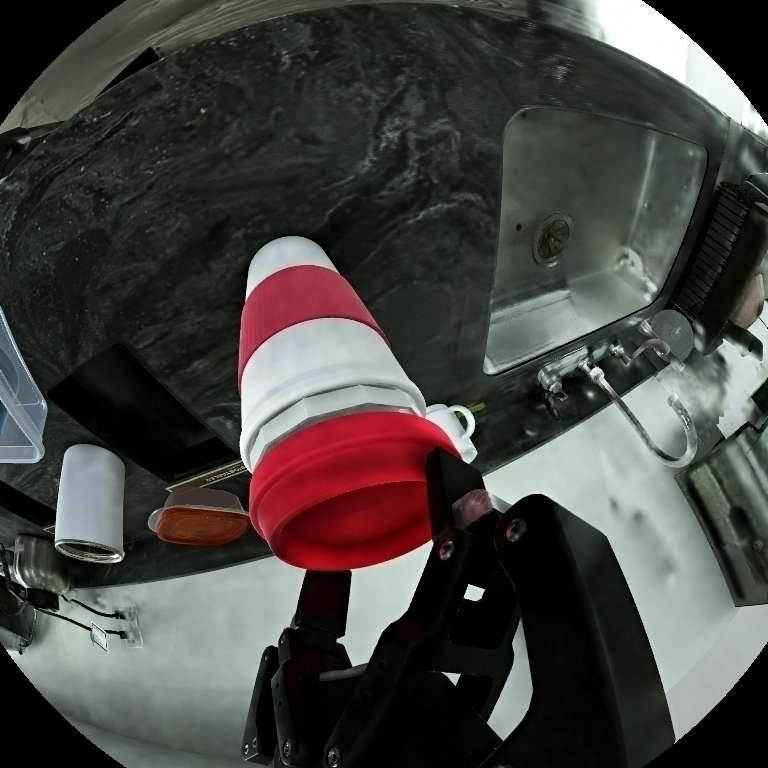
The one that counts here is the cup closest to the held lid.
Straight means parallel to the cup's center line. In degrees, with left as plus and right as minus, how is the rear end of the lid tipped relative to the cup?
+3°
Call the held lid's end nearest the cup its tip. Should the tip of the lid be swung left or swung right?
It should be swung left.
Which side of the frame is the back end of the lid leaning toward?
Left
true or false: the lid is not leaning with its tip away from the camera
false
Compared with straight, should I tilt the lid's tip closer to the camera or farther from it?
Closer to the camera.
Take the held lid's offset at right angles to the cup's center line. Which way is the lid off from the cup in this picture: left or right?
right
